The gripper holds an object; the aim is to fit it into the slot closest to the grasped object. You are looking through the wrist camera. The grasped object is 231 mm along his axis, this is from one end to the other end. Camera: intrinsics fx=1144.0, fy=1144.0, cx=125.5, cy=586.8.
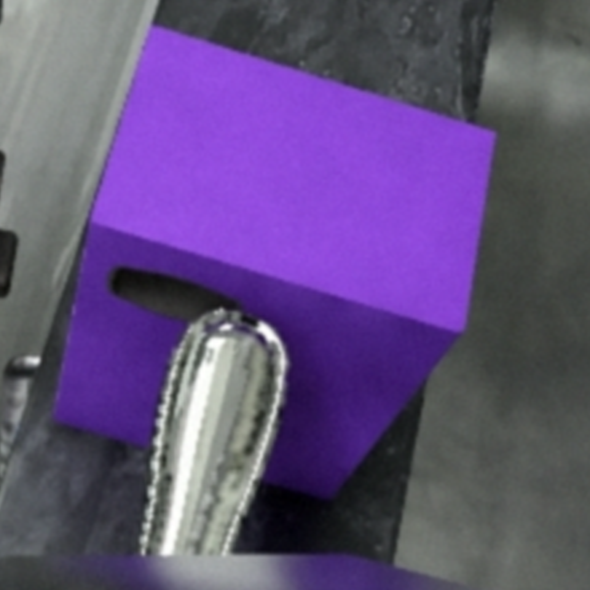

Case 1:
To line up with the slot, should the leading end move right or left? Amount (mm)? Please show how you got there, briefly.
Leading end at [242, 317], slot at [174, 298]
Gap along the axis ≈ 1.7 mm
Pushed straight in, it lands at [244, 308]
Its miss has a component of 70.2 px right
Scale that way ≈ 5.89 px/mm
Offset = 70.2 / 5.89 = 11.9 mm
Answer: 11.9 mm left
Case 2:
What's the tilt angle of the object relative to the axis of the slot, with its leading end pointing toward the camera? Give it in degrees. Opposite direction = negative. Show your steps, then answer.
If it were straight, the object would be seen about 55° from end-on
It's seen about 62° from end-on
Its back end leans 62 - 55 = 7° away from the camera, so its leading end points toward the camera
Answer: 7
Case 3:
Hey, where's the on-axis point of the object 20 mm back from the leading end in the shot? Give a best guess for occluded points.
[214, 424]
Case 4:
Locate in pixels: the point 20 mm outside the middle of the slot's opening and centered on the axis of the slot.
[147, 397]
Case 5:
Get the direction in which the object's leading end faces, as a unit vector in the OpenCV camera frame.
[0.25, -0.94, 0.23]
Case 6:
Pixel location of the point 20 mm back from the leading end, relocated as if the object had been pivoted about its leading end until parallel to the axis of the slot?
[217, 418]
